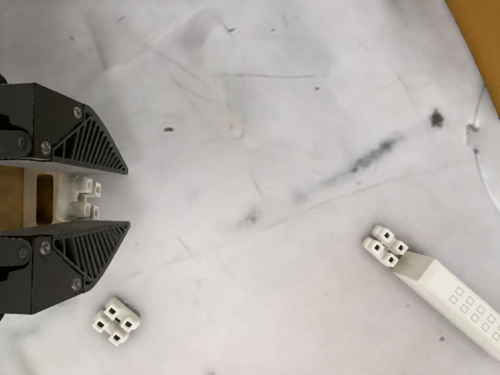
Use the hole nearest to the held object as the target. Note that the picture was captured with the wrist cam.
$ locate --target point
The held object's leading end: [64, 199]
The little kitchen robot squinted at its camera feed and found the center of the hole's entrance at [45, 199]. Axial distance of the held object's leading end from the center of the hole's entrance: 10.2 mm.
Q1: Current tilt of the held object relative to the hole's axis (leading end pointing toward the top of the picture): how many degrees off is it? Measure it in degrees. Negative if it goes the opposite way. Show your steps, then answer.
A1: Leading end at [64, 199]
10 mm back along its center line: [84, 199]
If it were straight, that would be at [85, 199]
The difference has a component of 0.2 px toward the top of the picture
At about 2.04 px/mm, that's 0.2 / 2.04 = 0.1 mm
Its tail end leans asin(0.1 / 10) = 1° that way, so its leading end points toward the bottom of the picture
So: -1

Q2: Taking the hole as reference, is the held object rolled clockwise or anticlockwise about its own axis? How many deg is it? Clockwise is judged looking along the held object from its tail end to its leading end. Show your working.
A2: Across its leading end, its midline runs from [62, 221] to [66, 177]
Matched to the hole, that would run from [64, 222] to [64, 176]
So it's rolled about 12° clockwise
So: clockwise, 12°

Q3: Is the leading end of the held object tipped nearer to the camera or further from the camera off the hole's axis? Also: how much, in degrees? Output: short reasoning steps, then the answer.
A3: Leading end at [64, 199]
10 mm back along its center line: [84, 199]
If it were straight, that would be at [85, 199]
The difference has a component of 0.8 px nearer to the camera
At about 0.62 px/mm, that's 0.8 / 0.62 = 1.3 mm
Its tail end leans asin(1.3 / 10) = 7° that way, so its leading end points further from the camera
So: further, 7°

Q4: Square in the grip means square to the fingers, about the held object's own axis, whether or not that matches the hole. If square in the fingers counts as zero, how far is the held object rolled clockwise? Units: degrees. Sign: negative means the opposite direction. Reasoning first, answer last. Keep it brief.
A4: Across its leading end, its midline runs from [62, 221] to [66, 177]
Square in the fingers, that would run from [64, 222] to [64, 176]
So it's rolled about 11° clockwise
So: 11

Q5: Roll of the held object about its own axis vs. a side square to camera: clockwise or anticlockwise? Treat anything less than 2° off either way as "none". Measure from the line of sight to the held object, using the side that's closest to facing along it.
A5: clockwise

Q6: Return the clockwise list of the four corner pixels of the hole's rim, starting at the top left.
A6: [36, 172], [53, 175], [52, 223], [36, 226]

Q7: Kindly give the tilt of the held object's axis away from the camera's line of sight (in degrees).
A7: 64°

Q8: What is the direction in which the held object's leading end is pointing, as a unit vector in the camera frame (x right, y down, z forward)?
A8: [-1.00, 0.01, 0.02]

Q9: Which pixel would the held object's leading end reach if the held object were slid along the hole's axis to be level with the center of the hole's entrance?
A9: [42, 199]
